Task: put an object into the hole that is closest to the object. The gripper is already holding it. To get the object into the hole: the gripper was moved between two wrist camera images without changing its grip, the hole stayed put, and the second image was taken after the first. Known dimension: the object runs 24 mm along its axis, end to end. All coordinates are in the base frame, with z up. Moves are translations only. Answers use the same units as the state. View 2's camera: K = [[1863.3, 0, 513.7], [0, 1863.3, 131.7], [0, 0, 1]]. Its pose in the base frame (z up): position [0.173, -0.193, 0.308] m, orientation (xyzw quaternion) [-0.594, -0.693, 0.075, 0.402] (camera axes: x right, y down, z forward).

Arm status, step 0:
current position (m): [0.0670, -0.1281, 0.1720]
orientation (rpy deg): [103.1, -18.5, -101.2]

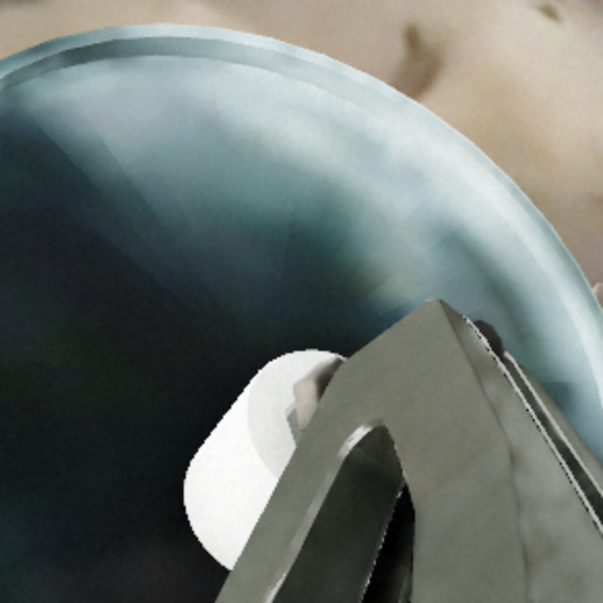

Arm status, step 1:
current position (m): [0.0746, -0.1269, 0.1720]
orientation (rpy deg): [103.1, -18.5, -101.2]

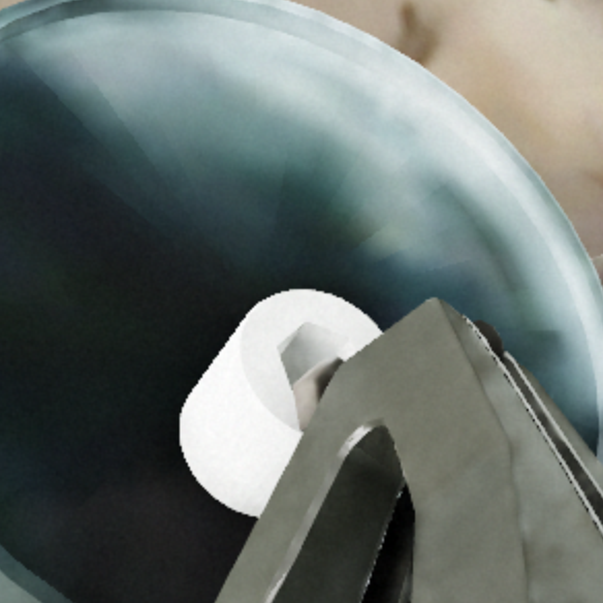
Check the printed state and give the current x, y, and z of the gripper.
[0.0746, -0.1269, 0.1720]
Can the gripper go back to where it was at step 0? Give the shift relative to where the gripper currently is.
[-0.0076, -0.0012, 0.0000]
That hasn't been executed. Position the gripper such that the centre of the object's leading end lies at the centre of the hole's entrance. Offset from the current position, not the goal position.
[-0.0075, 0.0009, -0.0032]
